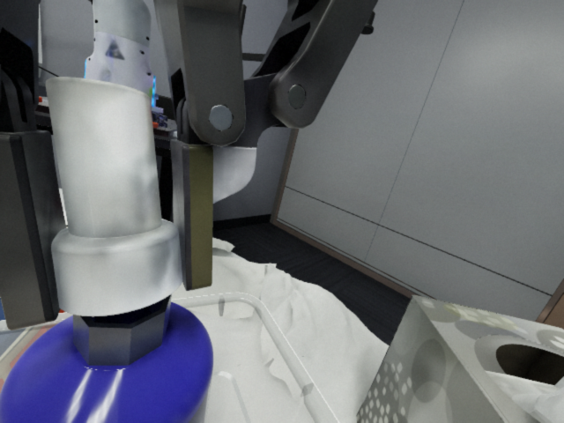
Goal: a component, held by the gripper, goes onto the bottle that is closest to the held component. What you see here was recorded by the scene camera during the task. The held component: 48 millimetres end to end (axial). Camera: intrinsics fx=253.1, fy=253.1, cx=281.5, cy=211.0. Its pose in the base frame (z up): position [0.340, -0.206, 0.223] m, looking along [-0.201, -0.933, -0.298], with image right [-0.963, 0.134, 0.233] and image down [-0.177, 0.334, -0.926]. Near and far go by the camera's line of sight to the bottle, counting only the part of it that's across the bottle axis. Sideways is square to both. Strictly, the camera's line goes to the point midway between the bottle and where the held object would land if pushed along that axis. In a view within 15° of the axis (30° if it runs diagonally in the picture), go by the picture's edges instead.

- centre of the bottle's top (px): (127, 297)
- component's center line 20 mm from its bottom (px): (120, 211)
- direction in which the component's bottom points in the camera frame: [-0.05, 0.98, 0.21]
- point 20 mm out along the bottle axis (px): (131, 231)
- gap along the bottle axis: 4.5 mm
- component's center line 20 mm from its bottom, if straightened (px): (131, 215)
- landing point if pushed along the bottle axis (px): (126, 298)

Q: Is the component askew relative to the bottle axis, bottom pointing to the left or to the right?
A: right

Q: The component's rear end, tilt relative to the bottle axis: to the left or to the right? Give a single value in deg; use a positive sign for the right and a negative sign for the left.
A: -6

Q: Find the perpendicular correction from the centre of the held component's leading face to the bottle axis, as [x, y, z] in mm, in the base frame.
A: [-0.1, -0.5, 0.0]

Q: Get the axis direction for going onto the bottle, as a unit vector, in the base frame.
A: [0.00, 0.00, -1.00]

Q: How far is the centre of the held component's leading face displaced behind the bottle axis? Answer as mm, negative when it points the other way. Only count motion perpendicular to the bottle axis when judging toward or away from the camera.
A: -0.4

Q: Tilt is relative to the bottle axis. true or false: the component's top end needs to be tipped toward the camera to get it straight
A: true

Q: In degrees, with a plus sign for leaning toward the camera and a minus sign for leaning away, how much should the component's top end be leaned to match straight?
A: +10°

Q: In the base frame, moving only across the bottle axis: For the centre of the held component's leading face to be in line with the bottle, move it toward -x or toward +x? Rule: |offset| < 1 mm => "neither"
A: neither
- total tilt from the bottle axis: 12°
